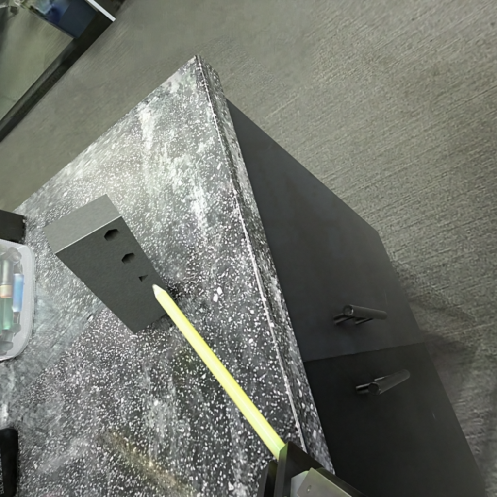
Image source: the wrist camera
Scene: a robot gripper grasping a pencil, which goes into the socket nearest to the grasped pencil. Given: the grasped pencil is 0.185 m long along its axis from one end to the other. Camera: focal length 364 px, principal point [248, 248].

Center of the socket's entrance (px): [128, 258]
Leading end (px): [153, 285]
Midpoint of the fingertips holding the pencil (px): [293, 468]
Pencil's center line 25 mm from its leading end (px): [172, 310]
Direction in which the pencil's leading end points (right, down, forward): [-0.62, -0.59, 0.52]
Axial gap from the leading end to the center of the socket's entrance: 29.7 mm
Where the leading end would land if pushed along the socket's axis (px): [135, 256]

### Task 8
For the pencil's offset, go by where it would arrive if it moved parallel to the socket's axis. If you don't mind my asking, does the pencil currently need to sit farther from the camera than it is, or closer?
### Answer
closer

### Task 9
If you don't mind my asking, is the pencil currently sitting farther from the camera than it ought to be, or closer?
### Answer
farther

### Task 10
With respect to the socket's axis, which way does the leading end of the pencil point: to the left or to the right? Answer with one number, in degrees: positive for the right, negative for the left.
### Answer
-3
